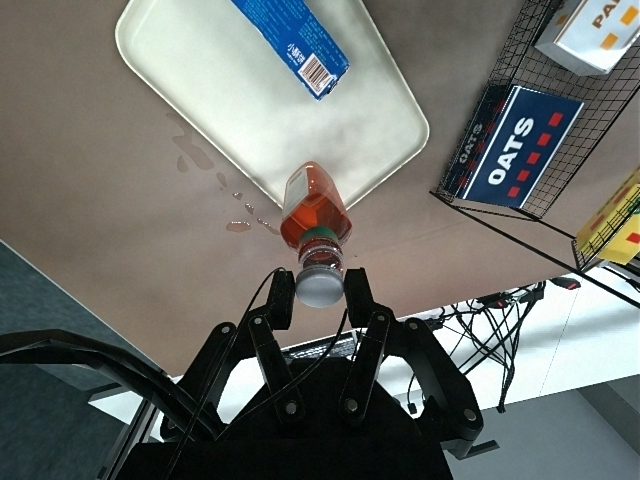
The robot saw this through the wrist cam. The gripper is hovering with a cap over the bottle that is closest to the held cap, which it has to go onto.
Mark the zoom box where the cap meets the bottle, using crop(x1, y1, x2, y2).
crop(270, 220, 370, 320)
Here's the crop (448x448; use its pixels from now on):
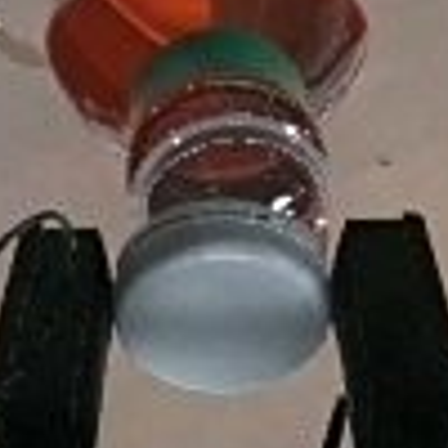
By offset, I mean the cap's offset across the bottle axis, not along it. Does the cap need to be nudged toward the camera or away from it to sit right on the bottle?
Toward it
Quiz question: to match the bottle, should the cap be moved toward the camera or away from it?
Toward it
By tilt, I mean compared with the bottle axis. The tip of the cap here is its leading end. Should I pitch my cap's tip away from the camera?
Yes.
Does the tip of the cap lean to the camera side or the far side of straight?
It leans to the camera side, by 3.4°.
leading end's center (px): [222, 278]
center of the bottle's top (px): [237, 247]
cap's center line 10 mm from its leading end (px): [222, 319]
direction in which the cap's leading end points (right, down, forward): [-0.01, -0.58, 0.81]
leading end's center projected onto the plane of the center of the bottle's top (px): [219, 257]
